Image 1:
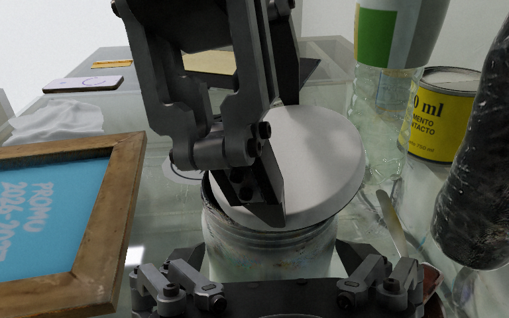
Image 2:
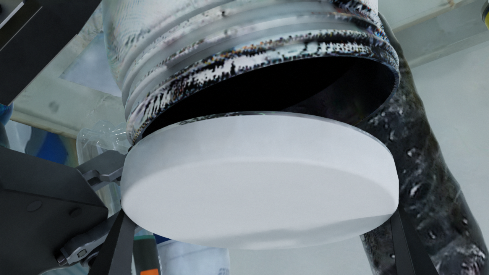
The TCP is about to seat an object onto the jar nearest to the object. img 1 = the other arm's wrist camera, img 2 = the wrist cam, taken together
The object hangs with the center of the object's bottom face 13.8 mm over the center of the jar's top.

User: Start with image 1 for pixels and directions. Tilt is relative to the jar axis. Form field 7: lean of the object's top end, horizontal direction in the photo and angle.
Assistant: Left, 13°

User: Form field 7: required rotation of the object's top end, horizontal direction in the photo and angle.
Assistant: Right, 13°

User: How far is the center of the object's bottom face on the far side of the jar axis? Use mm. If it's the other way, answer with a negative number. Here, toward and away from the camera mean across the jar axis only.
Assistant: -9

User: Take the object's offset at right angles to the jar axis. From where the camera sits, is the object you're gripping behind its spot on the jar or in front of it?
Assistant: In front

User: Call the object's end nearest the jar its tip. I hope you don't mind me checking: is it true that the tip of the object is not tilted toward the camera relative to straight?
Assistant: Yes

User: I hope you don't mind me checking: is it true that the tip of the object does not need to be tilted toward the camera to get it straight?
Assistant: No
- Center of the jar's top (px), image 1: [269, 177]
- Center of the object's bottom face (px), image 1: [285, 166]
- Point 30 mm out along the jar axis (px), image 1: [269, 134]
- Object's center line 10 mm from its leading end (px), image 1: [282, 154]
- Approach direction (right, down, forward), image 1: [0.03, 0.84, 0.54]
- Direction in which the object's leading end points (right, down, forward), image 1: [0.26, 0.69, 0.67]
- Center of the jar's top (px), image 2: [268, 128]
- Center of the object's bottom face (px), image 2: [257, 181]
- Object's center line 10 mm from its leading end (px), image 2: [258, 210]
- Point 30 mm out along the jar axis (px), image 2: [294, 219]
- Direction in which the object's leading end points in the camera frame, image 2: [0.01, -0.87, 0.49]
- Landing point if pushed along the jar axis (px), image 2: [247, 143]
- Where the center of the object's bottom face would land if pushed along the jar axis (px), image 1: [285, 185]

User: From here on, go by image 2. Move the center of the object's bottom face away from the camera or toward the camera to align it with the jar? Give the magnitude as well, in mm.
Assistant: Toward, 10 mm

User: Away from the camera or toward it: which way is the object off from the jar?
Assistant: away
